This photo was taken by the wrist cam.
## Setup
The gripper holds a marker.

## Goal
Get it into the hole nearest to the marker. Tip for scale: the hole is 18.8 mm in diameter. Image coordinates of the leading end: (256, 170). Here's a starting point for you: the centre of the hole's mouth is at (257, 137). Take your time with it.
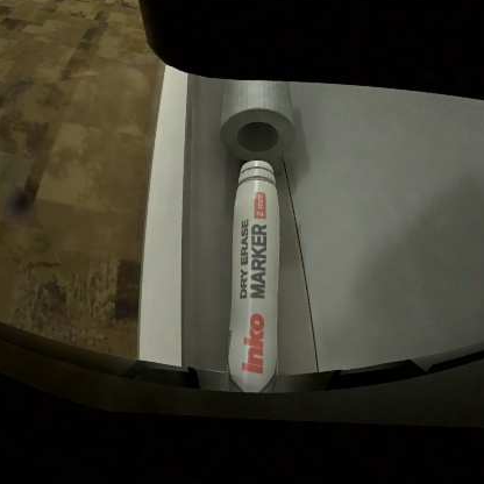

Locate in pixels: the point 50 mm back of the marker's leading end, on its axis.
(254, 292)
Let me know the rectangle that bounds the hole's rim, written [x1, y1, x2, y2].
[236, 121, 278, 151]
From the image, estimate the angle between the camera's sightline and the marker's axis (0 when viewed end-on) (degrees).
53°
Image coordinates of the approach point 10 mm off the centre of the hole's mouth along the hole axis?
(258, 154)
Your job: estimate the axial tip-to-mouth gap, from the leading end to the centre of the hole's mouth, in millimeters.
19.5 mm
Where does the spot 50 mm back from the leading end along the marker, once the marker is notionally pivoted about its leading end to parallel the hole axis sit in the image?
(255, 290)
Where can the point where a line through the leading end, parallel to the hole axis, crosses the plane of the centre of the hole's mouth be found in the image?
(256, 136)
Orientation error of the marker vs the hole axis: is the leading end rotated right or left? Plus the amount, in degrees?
0°
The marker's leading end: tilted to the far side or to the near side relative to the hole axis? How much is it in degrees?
near side, 2°
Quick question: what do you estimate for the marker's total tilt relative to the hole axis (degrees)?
2°
